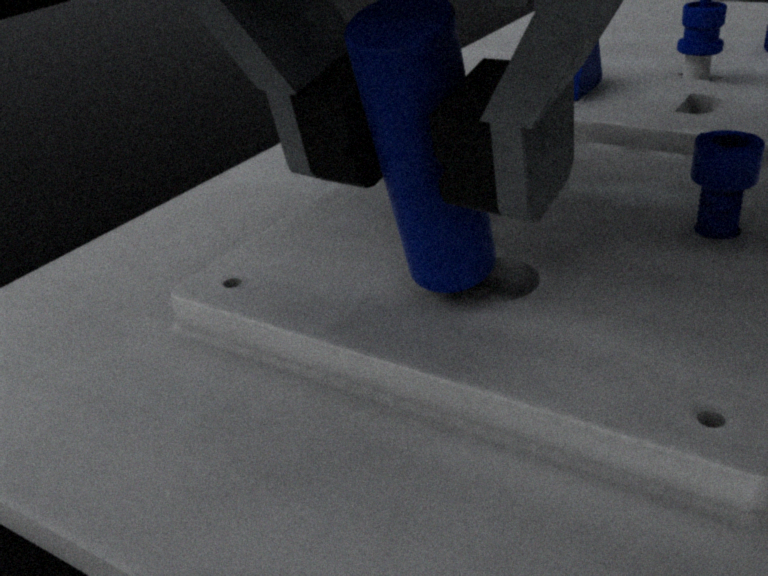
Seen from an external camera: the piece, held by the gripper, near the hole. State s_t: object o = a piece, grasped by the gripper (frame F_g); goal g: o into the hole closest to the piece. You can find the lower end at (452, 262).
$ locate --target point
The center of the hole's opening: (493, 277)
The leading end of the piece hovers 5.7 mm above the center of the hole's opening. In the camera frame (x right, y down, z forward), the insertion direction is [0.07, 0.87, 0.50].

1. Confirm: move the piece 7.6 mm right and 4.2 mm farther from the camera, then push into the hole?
No. Swing the piece's top 7° right and 17° farther from the camera, pivoting on its lower end. Then make that move, and push it straight in.
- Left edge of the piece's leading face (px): (409, 267)
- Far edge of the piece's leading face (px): (451, 233)
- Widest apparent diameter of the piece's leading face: 88 px
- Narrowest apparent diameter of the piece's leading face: 61 px
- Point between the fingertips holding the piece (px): (429, 183)
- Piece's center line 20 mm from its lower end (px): (433, 178)
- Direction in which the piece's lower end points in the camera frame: [0.22, 0.68, 0.70]
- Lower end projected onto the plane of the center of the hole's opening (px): (453, 289)
